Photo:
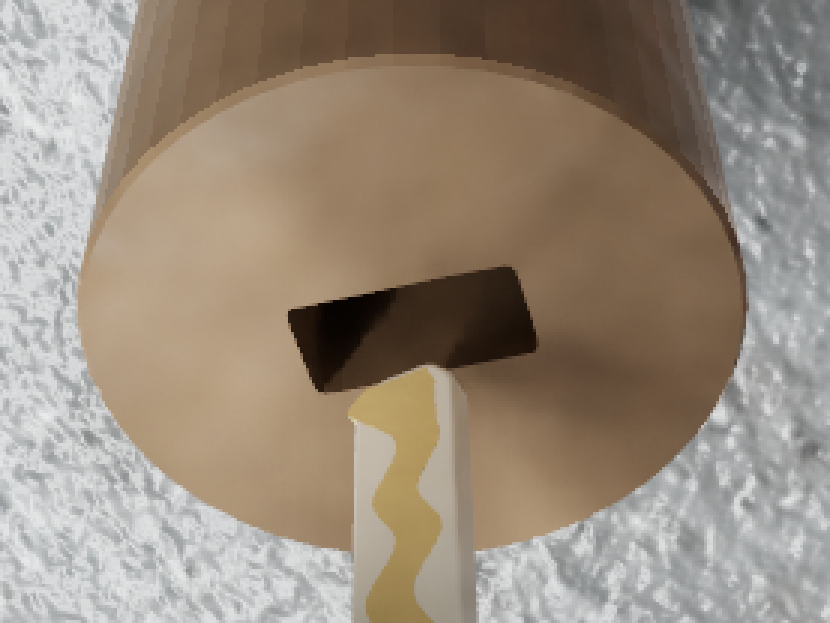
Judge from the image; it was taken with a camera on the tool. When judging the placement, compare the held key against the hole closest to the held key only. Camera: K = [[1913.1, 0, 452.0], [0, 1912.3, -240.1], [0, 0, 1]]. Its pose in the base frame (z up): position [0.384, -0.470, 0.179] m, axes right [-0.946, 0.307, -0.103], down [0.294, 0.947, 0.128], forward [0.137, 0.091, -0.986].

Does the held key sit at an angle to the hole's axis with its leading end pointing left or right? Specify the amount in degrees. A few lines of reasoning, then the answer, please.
Leading end at [407, 383]
10 mm back along its center line: [409, 513]
If it were straight, that would be at [407, 514]
The difference has a component of 2.0 px right
At about 17.23 px/mm, that's 2.0 / 17.23 = 0.1 mm
Its tail end leans asin(0.1 / 10) = 1° that way, so its leading end points left
Answer: Left, 1°

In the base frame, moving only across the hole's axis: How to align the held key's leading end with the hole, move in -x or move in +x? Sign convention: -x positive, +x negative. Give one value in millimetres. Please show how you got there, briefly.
Move right ≈ 0.4 mm, along [-0.94, 0.31, -0.12]
Move away from the camera ≈ 0.0 mm, along [0.33, 0.88, -0.35]
x: 0.4 × -0.94 + 0.0 × 0.33 = -0.4 mm
Answer: +0.4

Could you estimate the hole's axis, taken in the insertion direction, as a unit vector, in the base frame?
[0.00, -0.37, -0.93]

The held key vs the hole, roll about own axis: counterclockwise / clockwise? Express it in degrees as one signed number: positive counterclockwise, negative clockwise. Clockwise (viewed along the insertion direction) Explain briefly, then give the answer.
Across its leading end, its midline runs from [358, 402] to [457, 364]
Matched to the hole, that would run from [353, 394] to [461, 372]
So it's rolled about 12° counterclockwise
Answer: +12

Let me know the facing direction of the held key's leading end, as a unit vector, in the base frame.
[0.01, -0.37, -0.93]

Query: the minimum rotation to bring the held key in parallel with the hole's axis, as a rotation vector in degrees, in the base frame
[0, 1, 0]

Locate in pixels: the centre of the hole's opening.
[413, 330]

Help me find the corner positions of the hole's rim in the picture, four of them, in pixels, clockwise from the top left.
[282, 309], [514, 262], [542, 352], [316, 396]

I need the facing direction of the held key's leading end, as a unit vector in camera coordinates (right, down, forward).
[-0.03, -0.47, 0.88]

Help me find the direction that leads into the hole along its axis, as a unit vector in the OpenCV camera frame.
[-0.02, -0.47, 0.88]

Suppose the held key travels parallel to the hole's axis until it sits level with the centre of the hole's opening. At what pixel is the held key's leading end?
[407, 330]

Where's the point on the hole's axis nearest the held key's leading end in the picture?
[413, 383]
